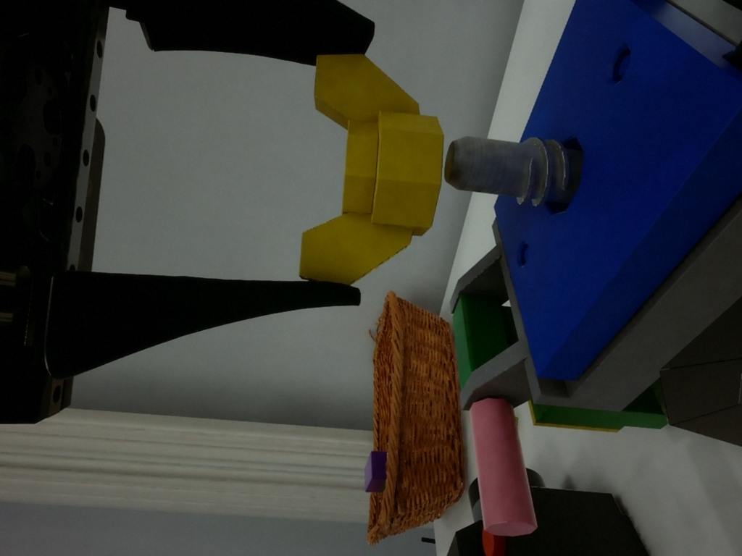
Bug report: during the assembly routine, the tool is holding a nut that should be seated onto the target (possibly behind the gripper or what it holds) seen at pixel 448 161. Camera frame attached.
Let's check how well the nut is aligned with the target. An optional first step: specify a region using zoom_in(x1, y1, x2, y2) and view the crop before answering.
zoom_in(280, 70, 490, 280)
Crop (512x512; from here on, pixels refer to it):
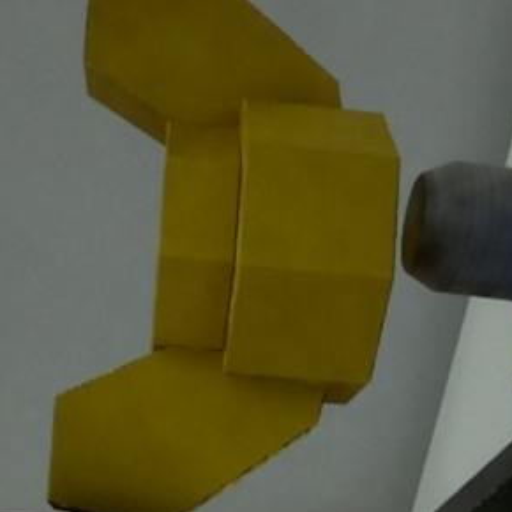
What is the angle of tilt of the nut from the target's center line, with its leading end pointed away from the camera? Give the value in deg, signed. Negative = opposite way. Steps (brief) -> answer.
If it were straight, the nut would be seen about 81° from end-on
It's seen about 79° from end-on
Its tail end leans 81 - 79 = 2° nearer to the camera, so its leading end points further from the camera
Answer: 2
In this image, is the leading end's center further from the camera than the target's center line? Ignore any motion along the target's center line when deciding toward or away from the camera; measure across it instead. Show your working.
Leading end at [368, 265], target at [411, 223]
Gap along the axis ≈ 4.1 mm
Pushed straight on, it lands at [399, 269]
Its miss has a component of 5.0 px further from the camera
Scale that way ≈ 1.54 px/mm
Offset = 5.0 / 1.54 = 3.2 mm
Answer: Yes
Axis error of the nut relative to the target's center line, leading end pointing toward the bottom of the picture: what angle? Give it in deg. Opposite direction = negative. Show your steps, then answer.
Leading end at [368, 265]
30 mm back along its center line: [134, 243]
If it were straight, that would be at [135, 236]
The difference has a component of 7.1 px toward the bottom of the picture
At about 8.12 px/mm, that's 7.1 / 8.12 = 0.9 mm
Its tail end leans asin(0.9 / 30) = 2° that way, so its leading end points toward the top of the picture
Answer: -2
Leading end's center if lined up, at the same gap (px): [379, 219]
